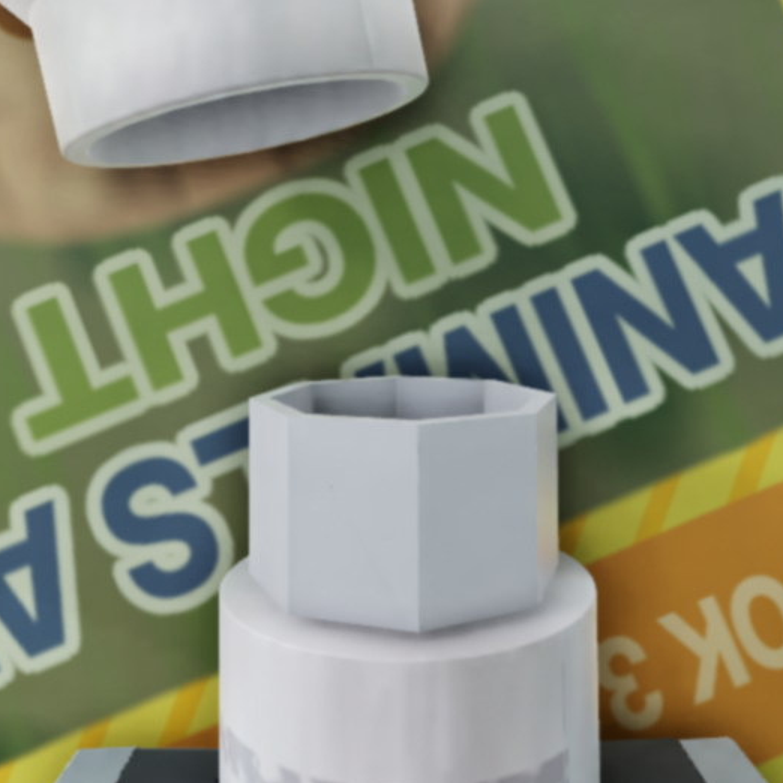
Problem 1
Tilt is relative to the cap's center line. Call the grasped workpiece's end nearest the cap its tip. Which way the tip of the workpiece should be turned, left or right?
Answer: It should be turned to the left.
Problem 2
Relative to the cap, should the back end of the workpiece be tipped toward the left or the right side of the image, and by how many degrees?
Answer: Toward the right side, 12 degrees
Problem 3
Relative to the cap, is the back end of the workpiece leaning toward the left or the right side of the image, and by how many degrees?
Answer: Toward the left side, 12 degrees
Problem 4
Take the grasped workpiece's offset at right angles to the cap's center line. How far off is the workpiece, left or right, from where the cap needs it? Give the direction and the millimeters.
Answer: 7.1 mm right
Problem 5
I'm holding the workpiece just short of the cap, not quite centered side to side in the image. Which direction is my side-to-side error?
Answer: Rightward.
